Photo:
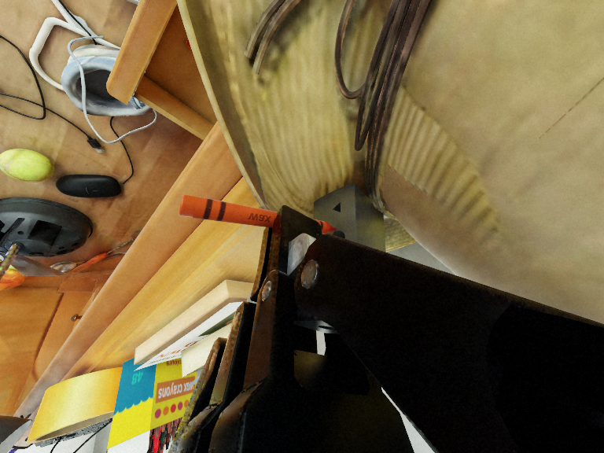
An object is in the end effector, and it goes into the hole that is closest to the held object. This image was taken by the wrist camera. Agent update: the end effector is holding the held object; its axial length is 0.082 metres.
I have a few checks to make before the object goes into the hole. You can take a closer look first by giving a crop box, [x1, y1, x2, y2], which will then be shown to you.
[280, 190, 380, 290]
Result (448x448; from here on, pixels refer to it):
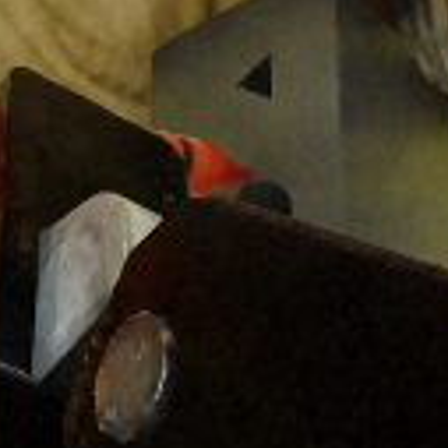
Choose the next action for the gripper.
Swing the object's tail end 3.0° toward the top of the picture, pivoting on its leading end. Move the object 4.2 mm toward the bottom of the picture and 2.5 mm toward the viewer. Then push it straight in.
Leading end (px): (246, 176)
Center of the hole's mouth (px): (260, 210)
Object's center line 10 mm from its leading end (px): (199, 168)
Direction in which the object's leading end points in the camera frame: [0.74, 0.11, 0.67]
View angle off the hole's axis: 38.5°
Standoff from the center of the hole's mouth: 1.5 mm
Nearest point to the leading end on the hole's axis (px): (254, 209)
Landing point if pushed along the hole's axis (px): (253, 178)
